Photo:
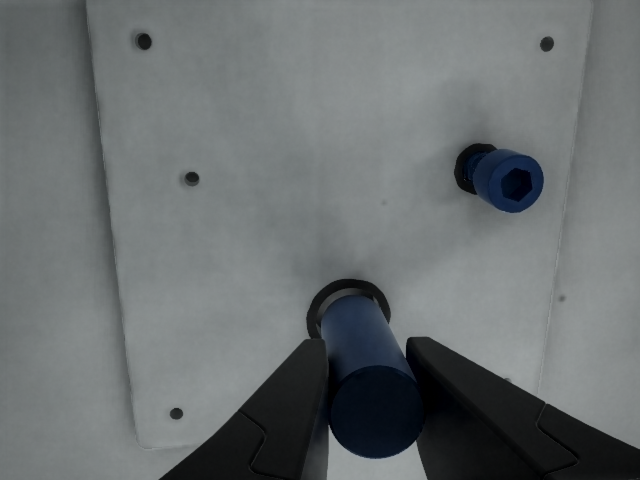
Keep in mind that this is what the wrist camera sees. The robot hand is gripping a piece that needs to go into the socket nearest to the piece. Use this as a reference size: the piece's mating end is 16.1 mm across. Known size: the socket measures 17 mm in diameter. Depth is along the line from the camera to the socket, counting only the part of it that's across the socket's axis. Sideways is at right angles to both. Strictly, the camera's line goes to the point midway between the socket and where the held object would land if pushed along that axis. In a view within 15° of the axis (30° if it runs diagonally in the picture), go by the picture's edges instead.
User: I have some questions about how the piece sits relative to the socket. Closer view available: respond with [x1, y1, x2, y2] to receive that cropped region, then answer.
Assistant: [230, 170, 540, 480]
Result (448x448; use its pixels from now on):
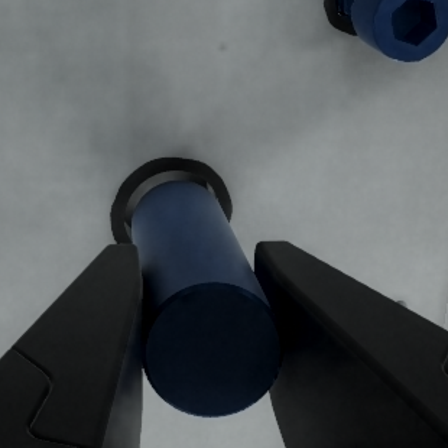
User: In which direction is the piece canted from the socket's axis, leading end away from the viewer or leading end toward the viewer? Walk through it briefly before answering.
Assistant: If it were straight, the piece would be seen about 30° from end-on
It's seen about 17° from end-on
Its tail end leans 30 - 17 = 13° toward the viewer, so its leading end points away from the viewer
So: away
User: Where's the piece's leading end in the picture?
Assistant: (177, 224)
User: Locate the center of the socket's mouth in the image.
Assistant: (172, 215)
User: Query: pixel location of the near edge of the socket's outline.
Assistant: (153, 175)
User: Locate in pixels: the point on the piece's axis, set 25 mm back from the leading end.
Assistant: (191, 274)
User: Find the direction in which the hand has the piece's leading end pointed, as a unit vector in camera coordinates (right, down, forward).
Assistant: [-0.02, -0.13, 0.99]
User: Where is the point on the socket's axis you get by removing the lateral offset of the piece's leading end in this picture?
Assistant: (177, 225)
